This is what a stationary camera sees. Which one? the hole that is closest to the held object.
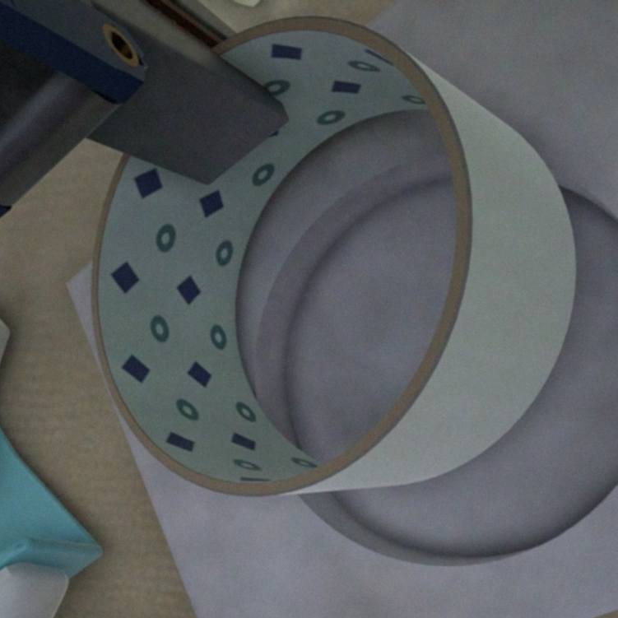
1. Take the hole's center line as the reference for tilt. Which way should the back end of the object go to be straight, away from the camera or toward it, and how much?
Toward the camera, 6 degrees.
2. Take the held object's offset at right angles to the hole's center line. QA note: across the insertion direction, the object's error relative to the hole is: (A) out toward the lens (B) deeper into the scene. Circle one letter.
B
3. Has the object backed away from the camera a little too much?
Yes
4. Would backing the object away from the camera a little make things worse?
Yes
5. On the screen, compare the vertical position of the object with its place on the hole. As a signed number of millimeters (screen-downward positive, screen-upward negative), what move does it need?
+9.8 mm
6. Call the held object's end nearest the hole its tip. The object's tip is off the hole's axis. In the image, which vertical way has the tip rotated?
Up
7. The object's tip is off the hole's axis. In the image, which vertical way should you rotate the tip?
Down
